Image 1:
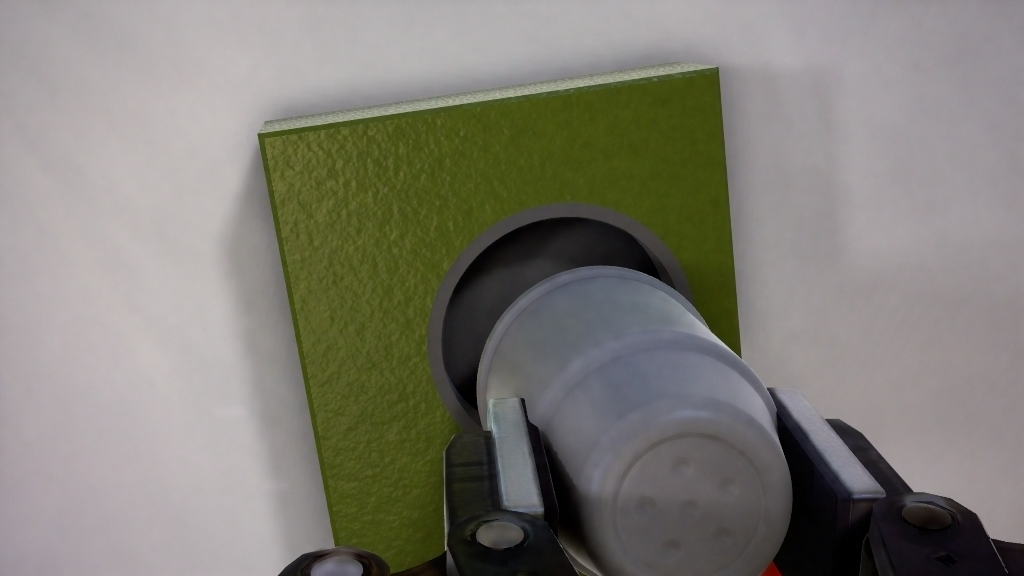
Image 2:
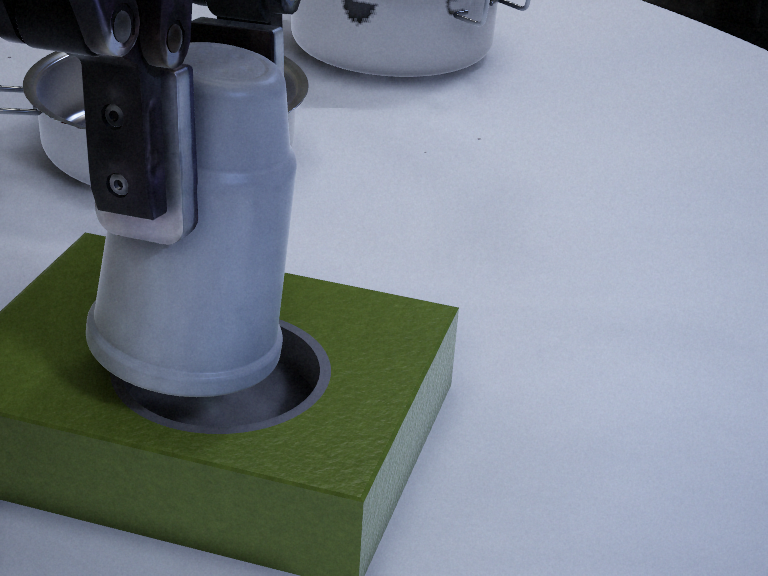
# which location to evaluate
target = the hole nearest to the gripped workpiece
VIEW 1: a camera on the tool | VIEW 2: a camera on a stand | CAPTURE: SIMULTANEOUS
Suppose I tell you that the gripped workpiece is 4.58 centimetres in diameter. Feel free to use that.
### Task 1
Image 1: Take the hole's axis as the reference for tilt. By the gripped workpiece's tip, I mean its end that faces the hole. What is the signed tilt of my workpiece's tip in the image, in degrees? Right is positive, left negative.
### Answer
4°
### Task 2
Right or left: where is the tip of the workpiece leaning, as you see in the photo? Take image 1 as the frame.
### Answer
right
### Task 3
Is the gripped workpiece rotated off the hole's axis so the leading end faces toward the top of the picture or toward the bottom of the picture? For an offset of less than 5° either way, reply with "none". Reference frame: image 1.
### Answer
down
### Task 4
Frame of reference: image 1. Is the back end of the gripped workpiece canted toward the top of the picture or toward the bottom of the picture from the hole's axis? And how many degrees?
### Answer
up, 6°
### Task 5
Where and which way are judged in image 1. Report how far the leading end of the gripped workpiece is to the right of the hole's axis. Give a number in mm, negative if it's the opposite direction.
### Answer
5
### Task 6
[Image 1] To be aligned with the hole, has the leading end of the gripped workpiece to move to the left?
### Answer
yes
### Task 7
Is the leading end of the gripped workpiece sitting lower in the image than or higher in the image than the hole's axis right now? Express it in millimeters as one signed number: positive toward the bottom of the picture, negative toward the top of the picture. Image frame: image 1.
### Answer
7
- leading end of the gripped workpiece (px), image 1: [597, 385]
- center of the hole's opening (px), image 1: [564, 338]
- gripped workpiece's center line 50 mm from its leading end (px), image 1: [654, 461]
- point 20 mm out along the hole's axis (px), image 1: [587, 370]
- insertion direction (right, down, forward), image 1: [-0.16, -0.23, 0.96]
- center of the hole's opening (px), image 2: [221, 367]
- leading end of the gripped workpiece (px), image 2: [183, 343]
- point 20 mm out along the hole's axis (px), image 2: [221, 296]
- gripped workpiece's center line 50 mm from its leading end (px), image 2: [209, 152]
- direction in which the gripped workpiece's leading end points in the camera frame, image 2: [-0.19, 0.86, 0.48]
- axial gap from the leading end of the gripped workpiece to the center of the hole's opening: 7 mm
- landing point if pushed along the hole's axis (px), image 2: [184, 369]
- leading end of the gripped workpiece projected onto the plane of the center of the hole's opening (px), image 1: [588, 373]
